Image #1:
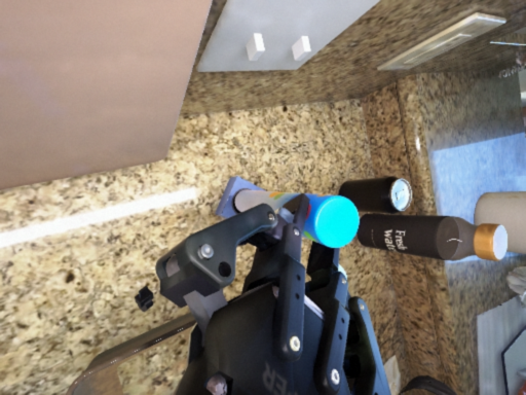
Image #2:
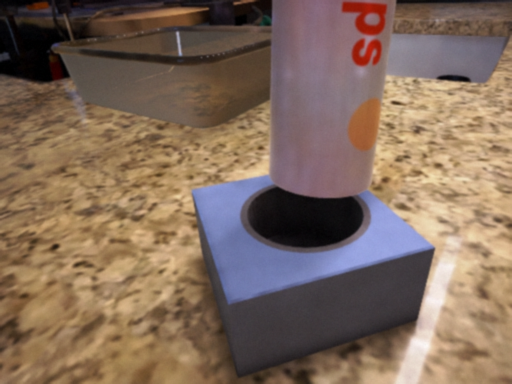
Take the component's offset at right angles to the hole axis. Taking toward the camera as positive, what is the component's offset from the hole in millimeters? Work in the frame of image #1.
4.6 mm
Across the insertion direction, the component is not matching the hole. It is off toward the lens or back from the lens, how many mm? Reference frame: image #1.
Toward the lens, 4.6 mm.
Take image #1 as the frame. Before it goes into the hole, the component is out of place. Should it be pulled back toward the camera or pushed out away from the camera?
Pushed out
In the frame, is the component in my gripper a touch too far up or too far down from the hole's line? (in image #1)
up
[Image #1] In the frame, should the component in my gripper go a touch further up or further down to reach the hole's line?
down
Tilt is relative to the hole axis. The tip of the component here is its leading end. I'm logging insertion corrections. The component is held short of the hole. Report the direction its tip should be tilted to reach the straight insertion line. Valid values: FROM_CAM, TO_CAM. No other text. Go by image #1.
TO_CAM
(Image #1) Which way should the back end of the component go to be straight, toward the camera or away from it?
Away from the camera, by 9°.
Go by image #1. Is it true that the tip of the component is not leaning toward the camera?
Yes
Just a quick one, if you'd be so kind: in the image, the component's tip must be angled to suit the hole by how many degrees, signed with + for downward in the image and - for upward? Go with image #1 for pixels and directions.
+3°
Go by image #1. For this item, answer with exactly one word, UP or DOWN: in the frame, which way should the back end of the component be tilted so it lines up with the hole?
UP
